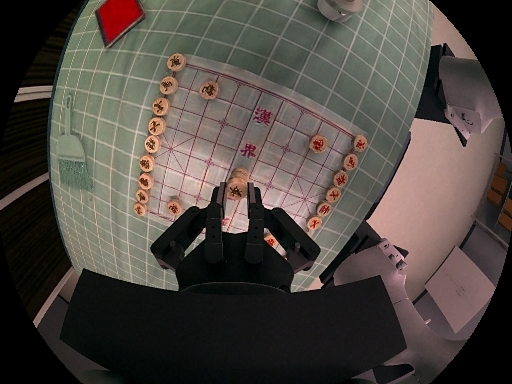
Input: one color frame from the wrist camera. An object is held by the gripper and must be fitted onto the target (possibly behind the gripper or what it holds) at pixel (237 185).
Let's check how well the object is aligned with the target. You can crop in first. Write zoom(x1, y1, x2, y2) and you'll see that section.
zoom(200, 130, 300, 230)
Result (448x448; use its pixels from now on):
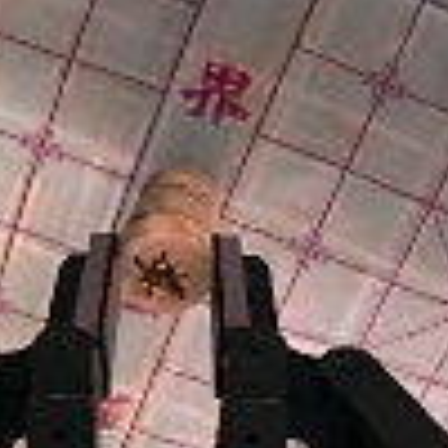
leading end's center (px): (165, 253)
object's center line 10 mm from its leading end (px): (164, 276)
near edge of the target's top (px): (175, 206)
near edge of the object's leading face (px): (175, 212)
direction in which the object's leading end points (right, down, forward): [-0.06, -0.60, 0.80]
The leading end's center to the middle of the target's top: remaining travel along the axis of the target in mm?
Can't tell exactly from this far: about 0 to 18 mm. A closer look would help.
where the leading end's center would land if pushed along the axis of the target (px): (167, 244)
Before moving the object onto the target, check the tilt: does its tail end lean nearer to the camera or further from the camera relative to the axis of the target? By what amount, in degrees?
Unclear from this view: probably between 9 degrees further and 39 degrees further. A closer look or another angle would help.
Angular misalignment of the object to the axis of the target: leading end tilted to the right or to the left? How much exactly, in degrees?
Can't tell exactly from this view: probably between 29 degrees left and 1 degree left. I'd look again from closer, or from another side.
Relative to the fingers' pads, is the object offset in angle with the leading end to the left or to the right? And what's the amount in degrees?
0 degrees
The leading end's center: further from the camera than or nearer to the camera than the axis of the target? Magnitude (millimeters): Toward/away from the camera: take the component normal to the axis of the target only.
1.6 mm nearer
